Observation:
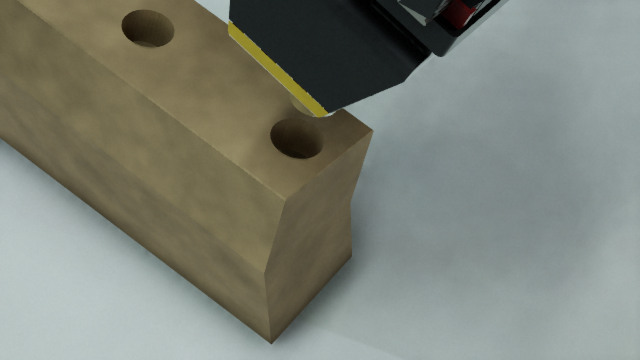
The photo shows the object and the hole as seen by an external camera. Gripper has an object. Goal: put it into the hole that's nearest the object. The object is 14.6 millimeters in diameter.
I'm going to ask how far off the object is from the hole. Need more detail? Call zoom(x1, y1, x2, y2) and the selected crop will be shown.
zoom(230, 50, 370, 190)
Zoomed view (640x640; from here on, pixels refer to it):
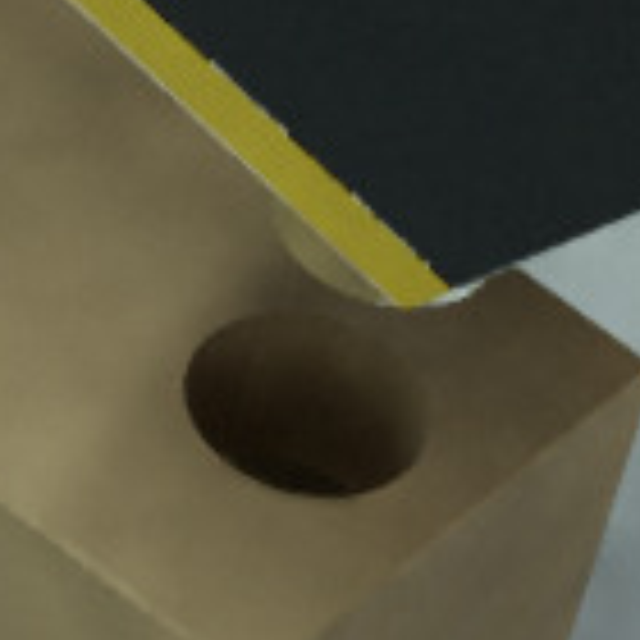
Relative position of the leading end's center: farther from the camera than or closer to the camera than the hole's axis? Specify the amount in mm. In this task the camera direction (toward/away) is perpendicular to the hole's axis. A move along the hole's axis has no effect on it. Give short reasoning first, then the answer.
Leading end at (386, 226), hole at (307, 404)
Gap along the axis ≈ 9.0 mm
Pushed straight in, it lands at (357, 327)
Its miss has a component of 87.9 px farther from the camera
Scale that way ≈ 11.57 px/mm
Offset = 87.9 / 11.57 = 7.6 mm
Answer: 7.6 mm farther
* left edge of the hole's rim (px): (186, 368)
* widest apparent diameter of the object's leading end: 239 px
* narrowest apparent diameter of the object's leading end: 165 px
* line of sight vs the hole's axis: 45°
